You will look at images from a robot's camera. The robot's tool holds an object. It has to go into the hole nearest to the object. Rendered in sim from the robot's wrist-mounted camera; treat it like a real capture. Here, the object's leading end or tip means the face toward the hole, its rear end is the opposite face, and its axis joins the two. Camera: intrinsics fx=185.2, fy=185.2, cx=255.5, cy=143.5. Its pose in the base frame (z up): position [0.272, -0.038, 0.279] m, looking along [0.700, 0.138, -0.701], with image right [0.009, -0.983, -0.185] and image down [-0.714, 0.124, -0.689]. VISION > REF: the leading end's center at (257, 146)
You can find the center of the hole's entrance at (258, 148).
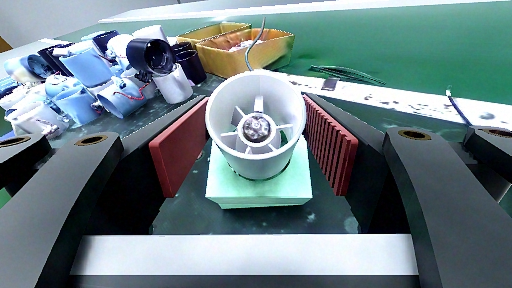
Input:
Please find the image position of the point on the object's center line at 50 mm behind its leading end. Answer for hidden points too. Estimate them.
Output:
(255, 115)

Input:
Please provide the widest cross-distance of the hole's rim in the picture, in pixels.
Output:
68 px

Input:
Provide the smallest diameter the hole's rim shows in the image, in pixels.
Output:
62 px

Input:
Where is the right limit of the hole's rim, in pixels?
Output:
(292, 144)

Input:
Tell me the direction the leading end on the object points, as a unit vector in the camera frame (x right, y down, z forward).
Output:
[0.03, 0.37, 0.93]

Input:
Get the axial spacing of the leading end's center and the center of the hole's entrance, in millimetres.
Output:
3 mm

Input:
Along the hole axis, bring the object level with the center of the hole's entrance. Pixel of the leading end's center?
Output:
(257, 147)

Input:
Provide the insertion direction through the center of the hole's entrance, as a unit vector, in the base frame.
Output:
[0.34, 0.12, -0.93]

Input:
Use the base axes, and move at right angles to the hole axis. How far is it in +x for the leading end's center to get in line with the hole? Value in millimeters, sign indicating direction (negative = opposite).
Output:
0

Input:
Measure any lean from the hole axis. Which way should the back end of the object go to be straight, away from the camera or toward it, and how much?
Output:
Away from the camera, 3 degrees.

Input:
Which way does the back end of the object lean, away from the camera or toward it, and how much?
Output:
Toward the camera, 3 degrees.

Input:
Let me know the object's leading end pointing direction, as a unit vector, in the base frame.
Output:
[0.38, 0.14, -0.91]

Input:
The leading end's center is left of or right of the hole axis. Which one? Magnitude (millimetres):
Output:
left, 1 mm
